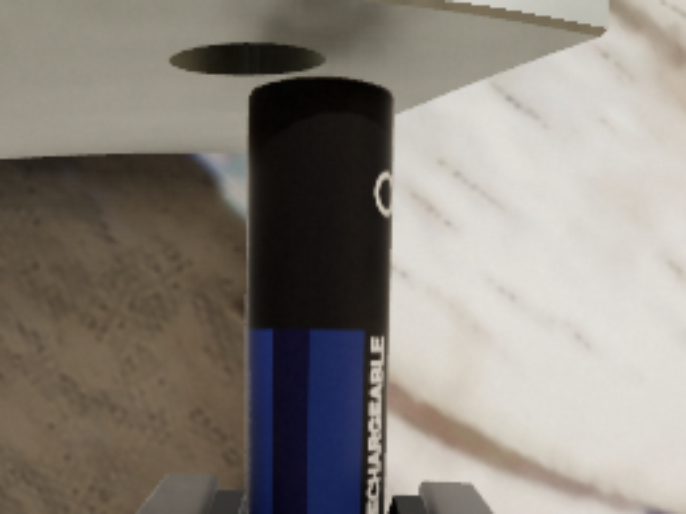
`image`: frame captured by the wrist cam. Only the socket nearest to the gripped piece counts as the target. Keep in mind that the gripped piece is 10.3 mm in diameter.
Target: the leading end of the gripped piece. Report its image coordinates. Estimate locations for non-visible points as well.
(321, 86)

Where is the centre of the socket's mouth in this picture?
(247, 60)

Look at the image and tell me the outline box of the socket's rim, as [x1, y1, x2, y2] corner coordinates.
[169, 42, 325, 75]

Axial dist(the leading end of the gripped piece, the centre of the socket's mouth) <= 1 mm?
No

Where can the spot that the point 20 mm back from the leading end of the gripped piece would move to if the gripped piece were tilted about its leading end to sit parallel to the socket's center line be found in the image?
(318, 354)

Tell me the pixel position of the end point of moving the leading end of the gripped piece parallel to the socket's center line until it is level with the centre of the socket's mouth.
(322, 51)

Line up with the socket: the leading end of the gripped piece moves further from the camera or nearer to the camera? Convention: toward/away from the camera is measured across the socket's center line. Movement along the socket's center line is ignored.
Further

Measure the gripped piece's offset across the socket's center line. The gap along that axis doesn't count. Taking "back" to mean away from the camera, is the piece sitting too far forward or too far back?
too far forward
